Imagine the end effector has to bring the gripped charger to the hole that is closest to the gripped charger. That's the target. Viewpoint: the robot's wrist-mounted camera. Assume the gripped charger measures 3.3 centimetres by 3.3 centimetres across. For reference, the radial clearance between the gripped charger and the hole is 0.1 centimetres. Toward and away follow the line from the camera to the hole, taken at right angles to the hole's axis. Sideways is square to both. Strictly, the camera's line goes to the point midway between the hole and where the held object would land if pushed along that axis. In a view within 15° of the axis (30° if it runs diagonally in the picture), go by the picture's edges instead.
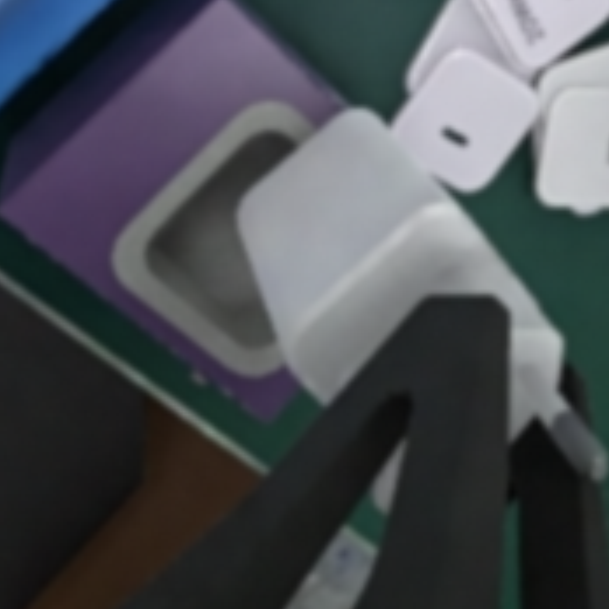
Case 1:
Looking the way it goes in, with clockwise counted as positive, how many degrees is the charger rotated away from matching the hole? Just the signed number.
+6

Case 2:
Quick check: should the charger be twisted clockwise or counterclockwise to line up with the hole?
counterclockwise

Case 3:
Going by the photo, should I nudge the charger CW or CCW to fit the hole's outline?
Nudge it 6° CCW.

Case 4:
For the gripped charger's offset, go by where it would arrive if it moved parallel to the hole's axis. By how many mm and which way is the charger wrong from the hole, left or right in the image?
16 mm right

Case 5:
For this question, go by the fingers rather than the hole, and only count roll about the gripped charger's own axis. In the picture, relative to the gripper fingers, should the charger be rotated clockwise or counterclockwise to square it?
It should be rotated counterclockwise.

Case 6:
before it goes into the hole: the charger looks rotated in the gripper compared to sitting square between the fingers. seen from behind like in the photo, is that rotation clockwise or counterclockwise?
clockwise

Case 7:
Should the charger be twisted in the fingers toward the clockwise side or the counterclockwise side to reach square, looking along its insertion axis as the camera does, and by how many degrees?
the counterclockwise side, 7 degrees
